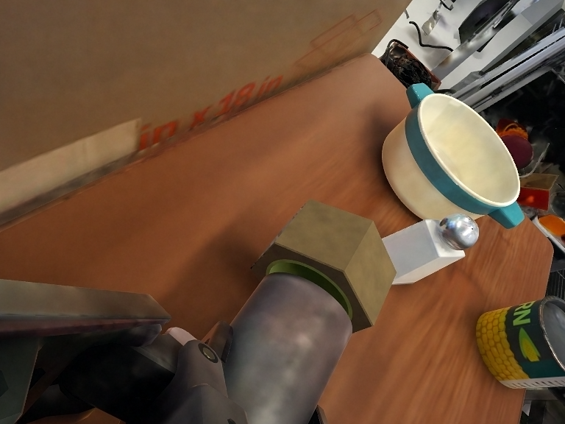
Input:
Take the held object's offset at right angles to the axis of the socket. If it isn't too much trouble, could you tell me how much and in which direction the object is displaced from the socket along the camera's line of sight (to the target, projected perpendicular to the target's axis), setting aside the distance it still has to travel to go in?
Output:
21.1 mm toward the camera
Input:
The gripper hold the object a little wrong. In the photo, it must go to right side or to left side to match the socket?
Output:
Left side
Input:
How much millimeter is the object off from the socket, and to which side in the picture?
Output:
2.4 mm to the right
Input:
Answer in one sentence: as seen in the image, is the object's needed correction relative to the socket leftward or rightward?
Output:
Its needed correction is leftward.
